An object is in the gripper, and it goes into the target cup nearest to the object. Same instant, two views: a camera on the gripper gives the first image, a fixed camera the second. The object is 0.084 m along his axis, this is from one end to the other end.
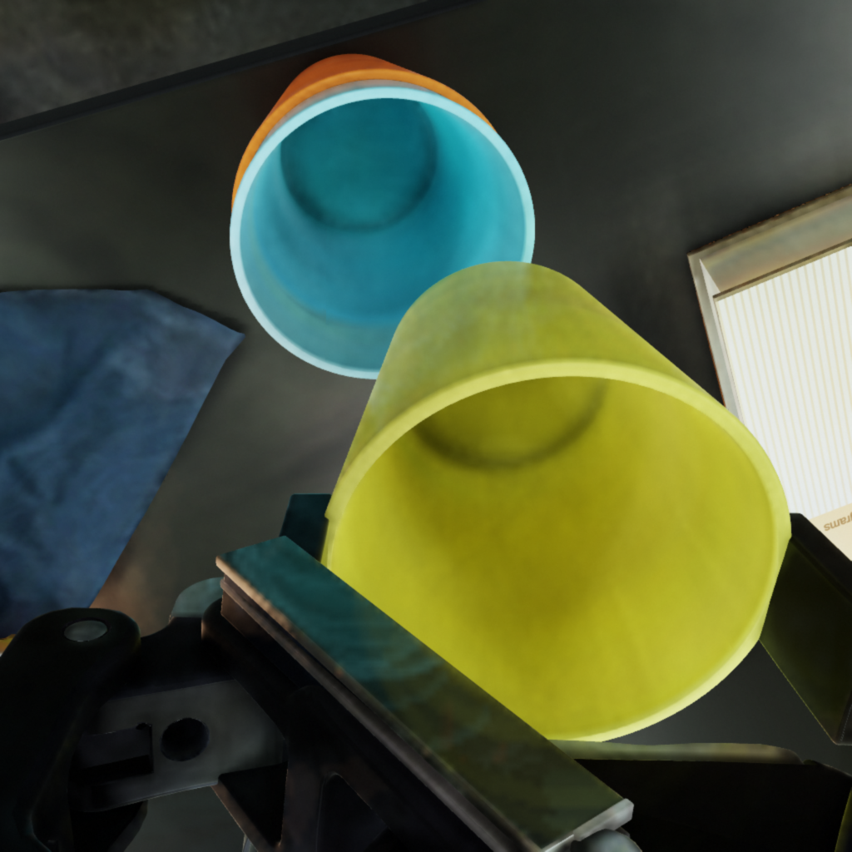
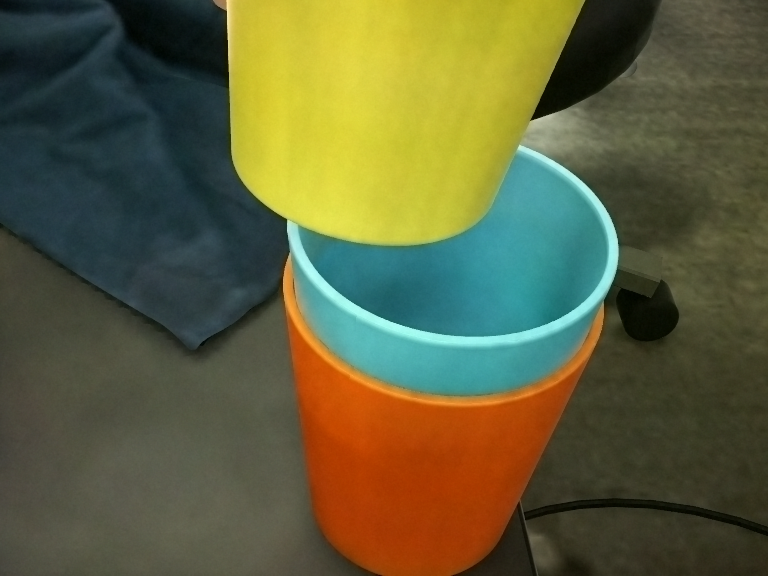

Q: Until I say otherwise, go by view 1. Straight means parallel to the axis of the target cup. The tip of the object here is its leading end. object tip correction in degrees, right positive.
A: -5
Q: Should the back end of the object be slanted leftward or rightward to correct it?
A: It should be slanted rightward.
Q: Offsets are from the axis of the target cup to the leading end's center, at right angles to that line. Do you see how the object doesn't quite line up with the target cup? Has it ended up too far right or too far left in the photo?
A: It's ended up too far right.
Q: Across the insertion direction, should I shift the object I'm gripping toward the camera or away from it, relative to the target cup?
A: I should shift it toward the camera.
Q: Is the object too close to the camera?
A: No.
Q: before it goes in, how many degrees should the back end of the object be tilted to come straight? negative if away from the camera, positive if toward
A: -6°
